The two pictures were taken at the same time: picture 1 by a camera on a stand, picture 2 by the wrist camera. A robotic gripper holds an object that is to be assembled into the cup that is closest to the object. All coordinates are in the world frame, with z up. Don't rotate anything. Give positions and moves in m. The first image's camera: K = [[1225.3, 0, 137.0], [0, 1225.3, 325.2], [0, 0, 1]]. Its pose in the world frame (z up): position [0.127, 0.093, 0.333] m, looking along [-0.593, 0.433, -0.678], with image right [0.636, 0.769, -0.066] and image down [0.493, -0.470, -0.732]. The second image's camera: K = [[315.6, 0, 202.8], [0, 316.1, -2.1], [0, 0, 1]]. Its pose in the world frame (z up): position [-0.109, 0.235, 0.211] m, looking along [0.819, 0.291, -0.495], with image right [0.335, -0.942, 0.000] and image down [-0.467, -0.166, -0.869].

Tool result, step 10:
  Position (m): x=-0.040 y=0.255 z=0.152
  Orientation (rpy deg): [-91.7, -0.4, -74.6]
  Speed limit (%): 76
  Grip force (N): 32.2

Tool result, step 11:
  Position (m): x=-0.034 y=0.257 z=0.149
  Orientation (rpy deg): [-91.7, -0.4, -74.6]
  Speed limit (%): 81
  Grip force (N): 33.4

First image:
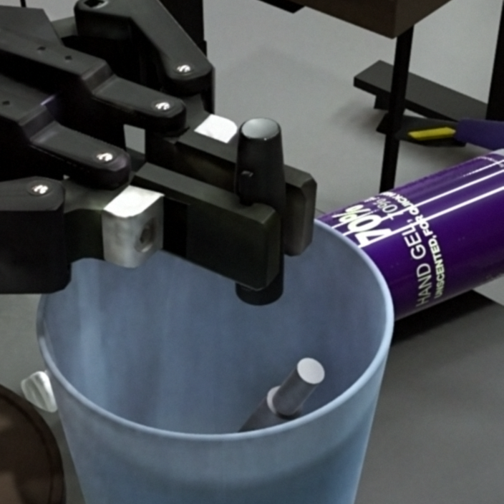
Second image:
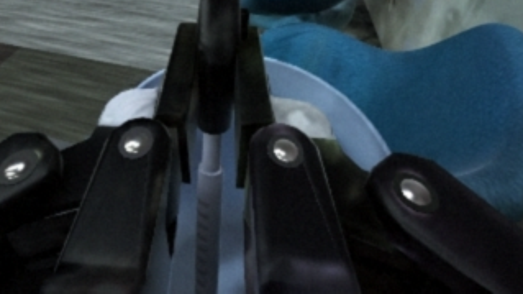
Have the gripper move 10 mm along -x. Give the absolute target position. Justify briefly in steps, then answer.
Now at x=-0.034 y=0.257 z=0.149
Move by x=-0.010 y=0.000 z=0.000
x: -0.034 - 0.010 = -0.044
y: 0.257 + 0.000 = 0.257
z: 0.149 + 0.000 = 0.149
=> x=-0.044 y=0.257 z=0.149
